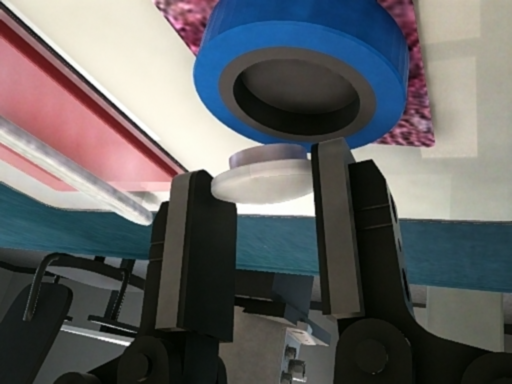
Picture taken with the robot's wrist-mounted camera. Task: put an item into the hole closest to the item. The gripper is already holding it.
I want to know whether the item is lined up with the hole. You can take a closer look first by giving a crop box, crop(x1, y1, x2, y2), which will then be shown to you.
crop(130, 0, 430, 300)
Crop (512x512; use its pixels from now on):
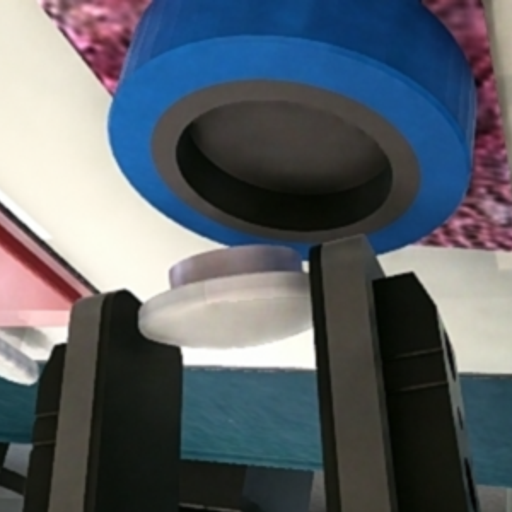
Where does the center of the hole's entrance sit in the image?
[282, 173]
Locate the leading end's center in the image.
[234, 266]
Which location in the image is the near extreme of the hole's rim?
[298, 103]
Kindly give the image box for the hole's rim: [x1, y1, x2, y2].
[176, 100, 392, 231]
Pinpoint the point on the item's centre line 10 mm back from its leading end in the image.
[243, 334]
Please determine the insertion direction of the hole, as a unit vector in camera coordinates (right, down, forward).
[0.20, -0.90, 0.38]
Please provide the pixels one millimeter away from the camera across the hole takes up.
4.2
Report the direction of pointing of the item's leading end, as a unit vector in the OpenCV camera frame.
[-0.12, -0.97, 0.20]
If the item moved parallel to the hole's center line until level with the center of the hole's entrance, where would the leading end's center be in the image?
[249, 200]
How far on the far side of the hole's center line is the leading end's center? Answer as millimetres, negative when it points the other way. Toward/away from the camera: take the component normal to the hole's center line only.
+8.3
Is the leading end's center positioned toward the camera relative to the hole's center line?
no
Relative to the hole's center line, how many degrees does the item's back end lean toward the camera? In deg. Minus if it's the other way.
-11
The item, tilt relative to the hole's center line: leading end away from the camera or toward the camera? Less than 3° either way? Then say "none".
toward
